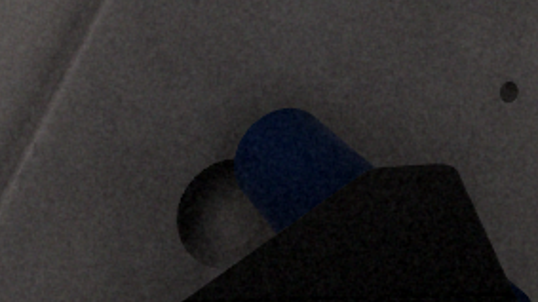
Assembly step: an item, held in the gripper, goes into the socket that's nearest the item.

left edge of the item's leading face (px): [232, 162]
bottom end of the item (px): [280, 155]
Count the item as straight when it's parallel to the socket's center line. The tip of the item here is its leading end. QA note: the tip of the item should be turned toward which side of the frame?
Right
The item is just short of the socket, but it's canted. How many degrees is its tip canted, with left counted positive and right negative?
+7°
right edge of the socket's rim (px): [284, 208]
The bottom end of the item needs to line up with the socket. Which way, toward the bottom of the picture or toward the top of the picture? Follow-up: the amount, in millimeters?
down, 10 mm
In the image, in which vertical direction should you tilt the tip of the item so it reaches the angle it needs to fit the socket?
Down
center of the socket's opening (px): [232, 214]
